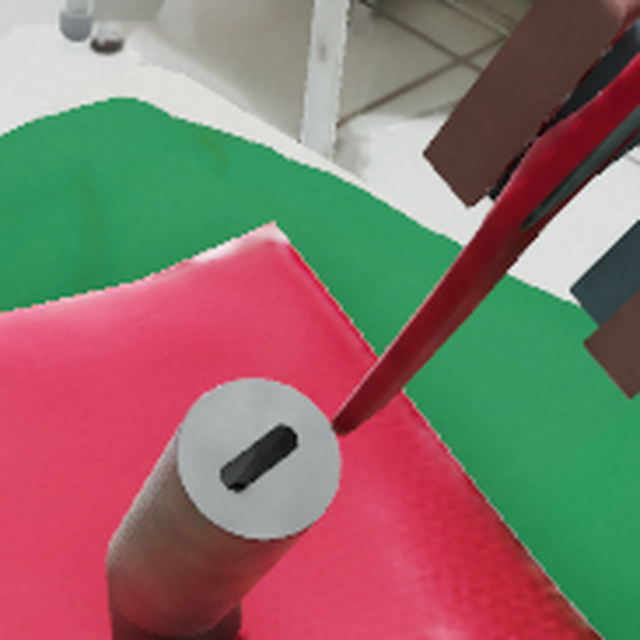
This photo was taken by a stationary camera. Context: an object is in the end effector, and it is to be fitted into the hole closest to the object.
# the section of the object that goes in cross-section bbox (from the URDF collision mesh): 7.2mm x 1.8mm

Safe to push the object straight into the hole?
Not yet. Move the object 4.2 mm to the left and 1.0 mm toward the top of the picture. Then guide it straight in.
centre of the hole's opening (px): [259, 458]
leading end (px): [356, 416]
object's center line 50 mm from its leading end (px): [589, 143]
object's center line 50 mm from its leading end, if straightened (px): [595, 140]
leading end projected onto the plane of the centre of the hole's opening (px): [307, 472]
